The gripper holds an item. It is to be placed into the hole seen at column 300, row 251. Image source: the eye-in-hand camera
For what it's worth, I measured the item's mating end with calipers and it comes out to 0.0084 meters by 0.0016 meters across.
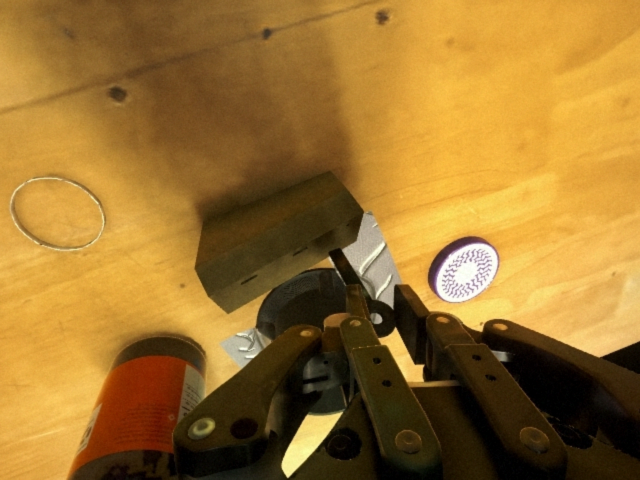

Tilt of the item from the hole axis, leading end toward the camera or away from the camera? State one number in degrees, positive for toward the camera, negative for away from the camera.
-12

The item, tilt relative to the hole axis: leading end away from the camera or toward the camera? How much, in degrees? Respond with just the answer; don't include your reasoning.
Away, 12°

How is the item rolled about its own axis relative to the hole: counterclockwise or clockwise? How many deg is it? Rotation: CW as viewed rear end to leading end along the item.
Can't tell exactly from this view: probably between 10° clockwise and 23° counterclockwise. I'd look again from closer, or from another side.

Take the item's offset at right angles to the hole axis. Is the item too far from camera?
Yes

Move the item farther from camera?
No

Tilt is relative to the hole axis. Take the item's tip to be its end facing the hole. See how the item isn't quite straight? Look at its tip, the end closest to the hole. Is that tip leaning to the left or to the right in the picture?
Right

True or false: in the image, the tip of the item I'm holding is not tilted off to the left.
True

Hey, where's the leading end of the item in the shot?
(333, 249)

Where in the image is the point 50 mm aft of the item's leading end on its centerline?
(378, 322)

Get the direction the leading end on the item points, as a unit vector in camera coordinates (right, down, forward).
[-0.43, -0.72, 0.54]

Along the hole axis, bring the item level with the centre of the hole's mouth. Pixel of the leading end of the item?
(326, 239)

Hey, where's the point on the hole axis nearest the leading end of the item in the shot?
(307, 262)
